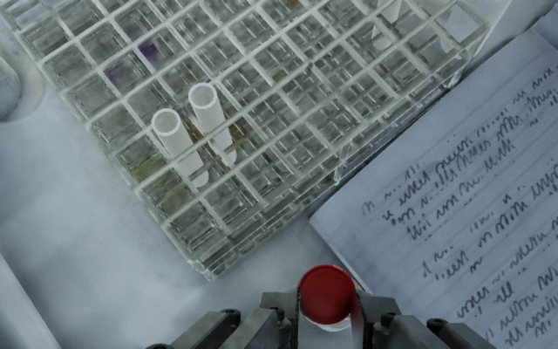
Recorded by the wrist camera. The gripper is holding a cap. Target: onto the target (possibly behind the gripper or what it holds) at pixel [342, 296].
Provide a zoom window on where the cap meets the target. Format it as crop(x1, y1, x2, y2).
crop(270, 210, 400, 340)
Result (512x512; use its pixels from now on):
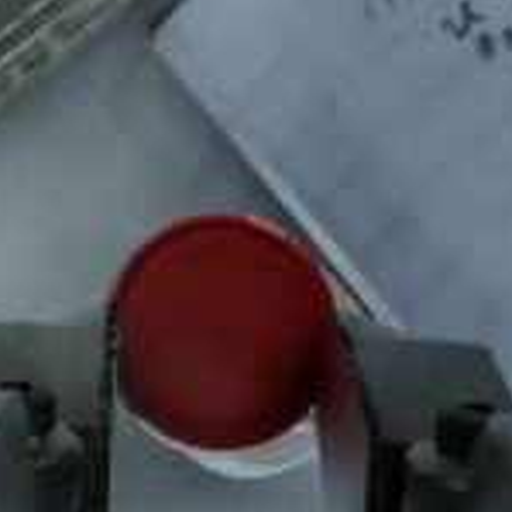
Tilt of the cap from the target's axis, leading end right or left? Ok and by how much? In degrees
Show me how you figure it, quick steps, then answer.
Leading end at [216, 341]
10 mm back along its center line: [219, 331]
If it were straight, that would be at [223, 331]
The difference has a component of 3.8 px left
At about 10.27 px/mm, that's 3.8 / 10.27 = 0.4 mm
Its rear end leans asin(0.4 / 10) = 2° that way, so its leading end points right
Final answer: Right, 2°
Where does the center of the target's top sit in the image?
[285, 340]
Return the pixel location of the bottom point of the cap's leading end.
[219, 457]
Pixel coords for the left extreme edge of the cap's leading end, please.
[103, 341]
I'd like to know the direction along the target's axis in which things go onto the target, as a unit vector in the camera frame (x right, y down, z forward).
[0.01, 0.30, 0.95]
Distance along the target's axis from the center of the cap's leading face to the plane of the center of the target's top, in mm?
Unclear from nearly end-on: probably 0 to 25 mm. A side view would settle it.
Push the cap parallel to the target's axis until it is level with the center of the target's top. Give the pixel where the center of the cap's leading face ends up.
[211, 347]
